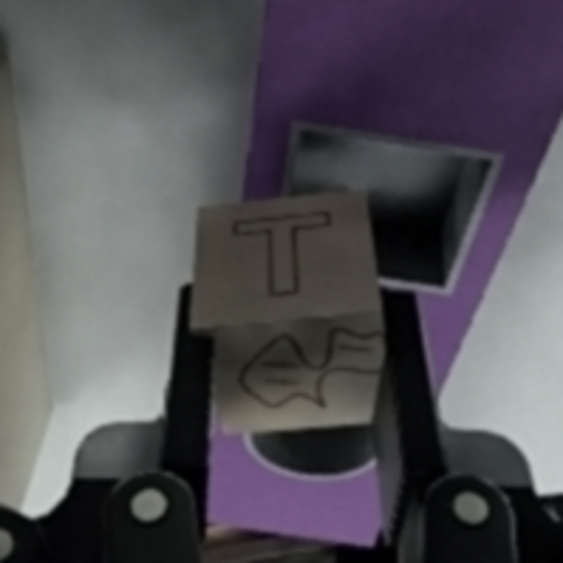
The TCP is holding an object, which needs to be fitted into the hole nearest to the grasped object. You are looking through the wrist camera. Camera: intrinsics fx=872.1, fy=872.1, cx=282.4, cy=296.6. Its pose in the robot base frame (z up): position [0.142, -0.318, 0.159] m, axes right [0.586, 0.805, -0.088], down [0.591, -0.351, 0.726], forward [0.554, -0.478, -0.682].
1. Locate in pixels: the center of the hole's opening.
(378, 215)
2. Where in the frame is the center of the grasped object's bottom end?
(291, 256)
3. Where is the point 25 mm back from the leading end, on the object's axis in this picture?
(294, 358)
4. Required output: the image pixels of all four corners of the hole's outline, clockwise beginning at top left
(301, 129), (494, 160), (444, 288), (277, 262)
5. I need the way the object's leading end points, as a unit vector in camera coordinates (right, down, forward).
[-0.01, -0.72, 0.69]
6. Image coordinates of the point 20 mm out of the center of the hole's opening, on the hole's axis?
(377, 289)
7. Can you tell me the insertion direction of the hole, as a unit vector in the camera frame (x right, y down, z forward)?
[0.09, -0.73, 0.68]
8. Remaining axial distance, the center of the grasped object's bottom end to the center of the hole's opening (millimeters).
11 mm
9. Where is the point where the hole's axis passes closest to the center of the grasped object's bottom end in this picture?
(377, 253)
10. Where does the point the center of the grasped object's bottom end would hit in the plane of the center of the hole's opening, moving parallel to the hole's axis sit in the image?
(296, 217)
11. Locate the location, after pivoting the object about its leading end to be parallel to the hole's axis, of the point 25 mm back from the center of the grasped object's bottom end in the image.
(279, 358)
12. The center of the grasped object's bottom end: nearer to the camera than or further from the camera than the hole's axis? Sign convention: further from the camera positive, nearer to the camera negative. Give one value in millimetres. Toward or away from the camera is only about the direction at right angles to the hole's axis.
+2
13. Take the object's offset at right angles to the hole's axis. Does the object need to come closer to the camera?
Yes.
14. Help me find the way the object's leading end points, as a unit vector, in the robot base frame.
[-0.05, -0.08, -1.00]
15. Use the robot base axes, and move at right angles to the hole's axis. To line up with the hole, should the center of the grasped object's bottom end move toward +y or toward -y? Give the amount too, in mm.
+y, 14 mm
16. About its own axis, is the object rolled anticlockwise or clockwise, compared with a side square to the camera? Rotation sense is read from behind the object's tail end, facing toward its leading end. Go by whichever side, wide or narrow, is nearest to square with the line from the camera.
Anticlockwise
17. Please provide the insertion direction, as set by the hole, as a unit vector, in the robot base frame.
[0.00, 0.00, -1.00]
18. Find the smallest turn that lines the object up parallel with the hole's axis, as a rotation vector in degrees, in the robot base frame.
[5, -3, 0]
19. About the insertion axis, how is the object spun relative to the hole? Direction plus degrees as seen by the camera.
CCW 15°
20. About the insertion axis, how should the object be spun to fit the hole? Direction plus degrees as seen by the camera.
CW 15°
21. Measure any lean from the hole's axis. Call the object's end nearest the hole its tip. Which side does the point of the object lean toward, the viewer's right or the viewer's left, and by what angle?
The viewer's left, 6°
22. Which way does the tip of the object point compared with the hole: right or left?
Left
